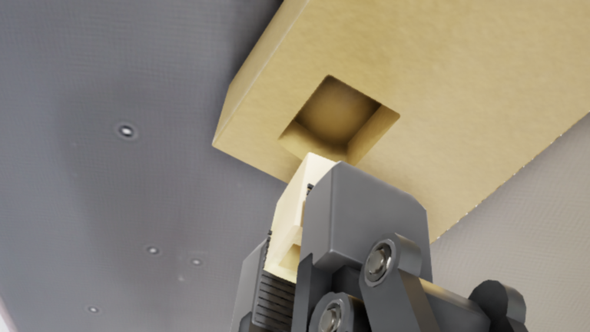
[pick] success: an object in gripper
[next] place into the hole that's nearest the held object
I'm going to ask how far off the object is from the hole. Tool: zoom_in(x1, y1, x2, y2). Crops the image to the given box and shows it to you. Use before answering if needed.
zoom_in(160, 0, 430, 270)
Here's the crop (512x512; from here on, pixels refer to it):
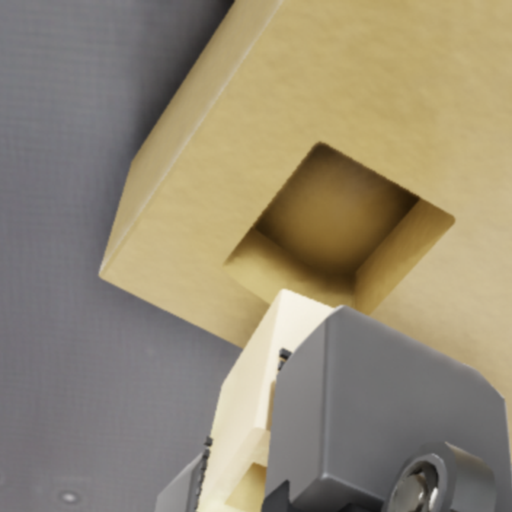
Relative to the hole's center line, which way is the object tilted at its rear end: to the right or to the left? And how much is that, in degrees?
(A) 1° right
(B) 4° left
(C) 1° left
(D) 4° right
B
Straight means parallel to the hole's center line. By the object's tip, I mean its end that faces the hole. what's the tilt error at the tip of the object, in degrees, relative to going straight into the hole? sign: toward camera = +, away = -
+4°
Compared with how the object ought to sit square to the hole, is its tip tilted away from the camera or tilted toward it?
Toward it
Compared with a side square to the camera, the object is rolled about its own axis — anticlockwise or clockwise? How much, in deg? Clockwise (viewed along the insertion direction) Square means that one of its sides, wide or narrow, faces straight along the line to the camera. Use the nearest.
clockwise, 18°
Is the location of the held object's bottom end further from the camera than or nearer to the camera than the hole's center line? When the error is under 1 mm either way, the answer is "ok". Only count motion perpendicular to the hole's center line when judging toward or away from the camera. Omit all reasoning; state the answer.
further
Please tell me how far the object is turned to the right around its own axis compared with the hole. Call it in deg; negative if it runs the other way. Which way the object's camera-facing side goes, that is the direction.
-8
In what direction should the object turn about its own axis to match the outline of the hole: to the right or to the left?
right
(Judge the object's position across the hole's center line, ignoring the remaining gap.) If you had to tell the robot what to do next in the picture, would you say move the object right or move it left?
I'd say move it right.
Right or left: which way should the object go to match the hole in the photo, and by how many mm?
Right, 1.0 mm
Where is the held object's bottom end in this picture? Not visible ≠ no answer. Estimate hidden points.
[312, 366]
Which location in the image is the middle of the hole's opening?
[331, 249]
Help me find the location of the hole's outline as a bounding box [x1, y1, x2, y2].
[224, 143, 450, 334]
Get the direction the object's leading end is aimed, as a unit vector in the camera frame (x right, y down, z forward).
[0.15, -0.71, 0.69]
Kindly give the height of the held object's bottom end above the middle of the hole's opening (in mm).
7.1 mm
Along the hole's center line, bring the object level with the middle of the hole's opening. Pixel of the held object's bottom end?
[316, 317]
